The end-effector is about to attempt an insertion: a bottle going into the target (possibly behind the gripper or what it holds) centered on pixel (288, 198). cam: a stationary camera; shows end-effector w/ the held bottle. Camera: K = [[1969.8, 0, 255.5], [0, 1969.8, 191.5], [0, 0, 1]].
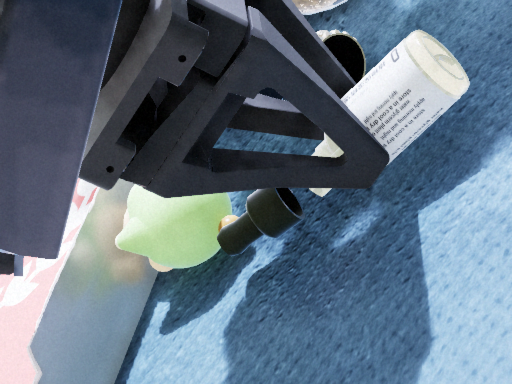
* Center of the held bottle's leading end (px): (311,181)
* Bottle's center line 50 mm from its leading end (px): (412,86)
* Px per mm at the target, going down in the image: 2.8
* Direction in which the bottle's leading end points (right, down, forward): [-0.68, 0.65, 0.35]
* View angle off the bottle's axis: 71 degrees
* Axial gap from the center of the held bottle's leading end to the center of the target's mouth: 1.15 cm
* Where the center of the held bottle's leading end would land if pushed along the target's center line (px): (285,200)
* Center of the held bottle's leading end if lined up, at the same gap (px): (314,179)
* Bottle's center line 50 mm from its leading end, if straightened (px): (424,97)
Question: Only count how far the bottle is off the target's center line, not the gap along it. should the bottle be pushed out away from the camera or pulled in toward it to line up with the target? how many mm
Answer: pushed out away from the camera, 5.0 mm
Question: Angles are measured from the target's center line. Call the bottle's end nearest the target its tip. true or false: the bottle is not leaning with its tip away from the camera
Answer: false
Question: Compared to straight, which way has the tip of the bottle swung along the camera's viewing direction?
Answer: Away from the camera
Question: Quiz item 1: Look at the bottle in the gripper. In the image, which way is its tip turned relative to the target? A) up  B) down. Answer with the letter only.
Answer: B
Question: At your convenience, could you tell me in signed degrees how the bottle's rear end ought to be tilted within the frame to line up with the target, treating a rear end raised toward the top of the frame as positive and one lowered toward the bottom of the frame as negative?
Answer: -6°
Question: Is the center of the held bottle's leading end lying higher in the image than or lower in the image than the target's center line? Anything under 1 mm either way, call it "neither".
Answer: neither
